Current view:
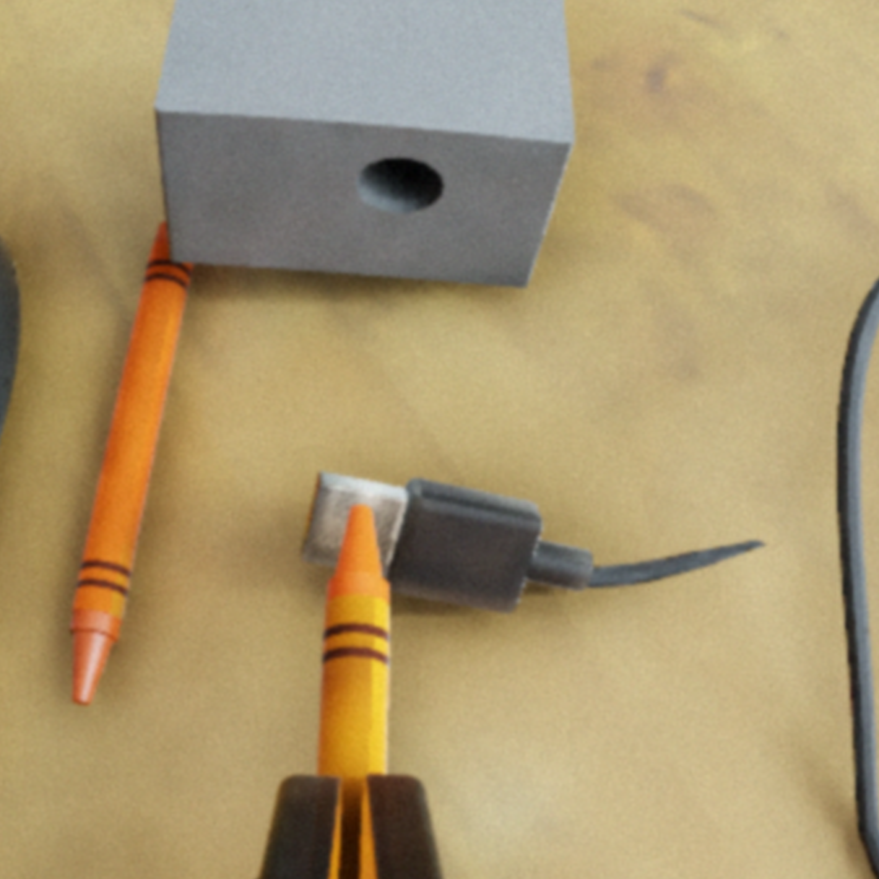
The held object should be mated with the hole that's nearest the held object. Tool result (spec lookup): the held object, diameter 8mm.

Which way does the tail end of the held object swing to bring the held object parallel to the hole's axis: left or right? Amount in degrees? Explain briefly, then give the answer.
Leading end at x=360, y=507
30 mm back along its center line: x=352, y=733
If it were straight, that would be at x=349, y=739
The difference has a component of 3.4 px right
At about 8.56 px/mm, that's 3.4 / 8.56 = 0.4 mm
Its tail end leans asin(0.4 / 30) = 1° that way, so its leading end points left
Answer: 1° left

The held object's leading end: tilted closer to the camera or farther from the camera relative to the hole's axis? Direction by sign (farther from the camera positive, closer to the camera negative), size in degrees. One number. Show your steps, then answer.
If it were straight, the held object would be seen about 66° from end-on
It's seen about 61° from end-on
Its tail end leans 66 - 61 = 5° closer to the camera, so its leading end points farther from the camera
Answer: +5

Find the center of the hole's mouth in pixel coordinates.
x=399, y=186

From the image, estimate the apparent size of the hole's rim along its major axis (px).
88

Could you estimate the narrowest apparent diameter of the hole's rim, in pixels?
55

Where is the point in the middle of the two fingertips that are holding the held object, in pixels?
x=346, y=850

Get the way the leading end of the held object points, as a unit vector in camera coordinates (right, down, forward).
[0.04, -0.88, 0.48]

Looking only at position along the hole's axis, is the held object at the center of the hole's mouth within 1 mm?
no

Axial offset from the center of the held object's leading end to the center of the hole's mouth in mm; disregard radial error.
50.6 mm

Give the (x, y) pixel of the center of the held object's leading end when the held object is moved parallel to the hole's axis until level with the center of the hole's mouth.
x=376, y=192
